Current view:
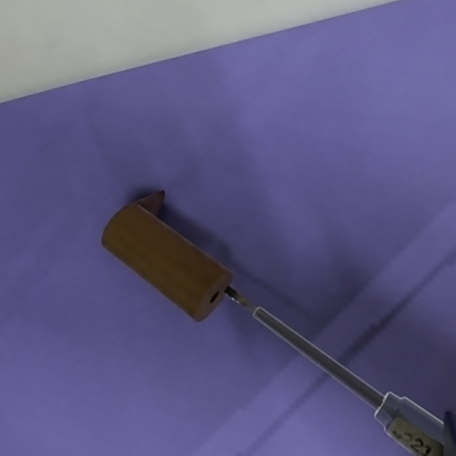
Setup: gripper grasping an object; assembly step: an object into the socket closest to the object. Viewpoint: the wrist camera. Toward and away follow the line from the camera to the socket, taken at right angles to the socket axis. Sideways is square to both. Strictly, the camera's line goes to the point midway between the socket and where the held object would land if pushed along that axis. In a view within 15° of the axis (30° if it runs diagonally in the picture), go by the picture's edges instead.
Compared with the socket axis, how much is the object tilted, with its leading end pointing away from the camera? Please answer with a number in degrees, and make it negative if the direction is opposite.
0
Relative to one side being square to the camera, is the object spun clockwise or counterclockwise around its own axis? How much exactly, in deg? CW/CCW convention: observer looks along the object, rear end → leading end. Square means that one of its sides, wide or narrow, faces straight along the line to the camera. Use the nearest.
Hard to tell from this view: somewhere between 38 degrees clockwise and 1 degree counterclockwise. I'd look again from closer, or from another side.
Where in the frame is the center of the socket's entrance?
x=214, y=296
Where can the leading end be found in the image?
x=226, y=288
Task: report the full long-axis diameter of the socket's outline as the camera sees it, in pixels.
15 px
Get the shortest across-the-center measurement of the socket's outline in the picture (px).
4 px
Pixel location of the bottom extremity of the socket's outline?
x=210, y=303
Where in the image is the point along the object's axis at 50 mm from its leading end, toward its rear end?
x=339, y=372
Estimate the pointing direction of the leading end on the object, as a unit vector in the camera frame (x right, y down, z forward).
[-0.79, -0.49, 0.37]
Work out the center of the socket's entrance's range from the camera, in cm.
19.4 cm
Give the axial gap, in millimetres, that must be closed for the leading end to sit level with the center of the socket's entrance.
1.8 mm
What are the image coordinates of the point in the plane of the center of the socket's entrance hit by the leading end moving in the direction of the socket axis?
x=222, y=286
